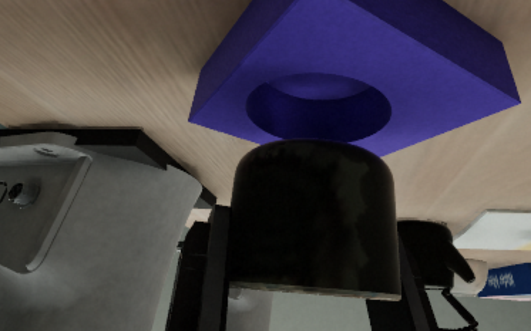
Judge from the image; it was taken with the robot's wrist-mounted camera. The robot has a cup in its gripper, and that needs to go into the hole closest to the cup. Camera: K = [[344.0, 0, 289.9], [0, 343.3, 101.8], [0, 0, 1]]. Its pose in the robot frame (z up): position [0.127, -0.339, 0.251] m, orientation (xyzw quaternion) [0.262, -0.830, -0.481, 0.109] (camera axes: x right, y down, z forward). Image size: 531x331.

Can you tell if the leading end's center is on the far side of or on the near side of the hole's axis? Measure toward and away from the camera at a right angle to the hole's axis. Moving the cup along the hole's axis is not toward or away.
near side
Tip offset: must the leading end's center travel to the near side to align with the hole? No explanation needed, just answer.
no
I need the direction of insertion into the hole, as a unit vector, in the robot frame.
[0.00, 0.00, -1.00]
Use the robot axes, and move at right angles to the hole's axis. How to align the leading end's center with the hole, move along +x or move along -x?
-x
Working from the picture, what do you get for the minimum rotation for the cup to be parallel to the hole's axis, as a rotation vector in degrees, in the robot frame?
[2, 1, 0]
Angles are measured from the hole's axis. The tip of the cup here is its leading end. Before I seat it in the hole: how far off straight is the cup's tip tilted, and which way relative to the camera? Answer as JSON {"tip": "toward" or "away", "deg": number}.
{"tip": "toward", "deg": 1.9}
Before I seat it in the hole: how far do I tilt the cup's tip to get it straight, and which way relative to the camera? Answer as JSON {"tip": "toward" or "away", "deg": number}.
{"tip": "away", "deg": 1.9}
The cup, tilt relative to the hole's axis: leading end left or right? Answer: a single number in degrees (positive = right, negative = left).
0.0
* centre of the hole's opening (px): (317, 115)
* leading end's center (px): (314, 162)
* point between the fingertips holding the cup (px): (302, 236)
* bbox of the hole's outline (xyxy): [245, 73, 391, 144]
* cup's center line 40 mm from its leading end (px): (309, 280)
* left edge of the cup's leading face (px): (246, 159)
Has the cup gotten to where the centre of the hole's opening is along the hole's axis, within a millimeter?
no
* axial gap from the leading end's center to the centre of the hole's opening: 23.2 mm
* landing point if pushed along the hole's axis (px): (316, 110)
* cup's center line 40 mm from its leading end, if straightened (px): (309, 279)
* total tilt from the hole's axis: 1.9 deg
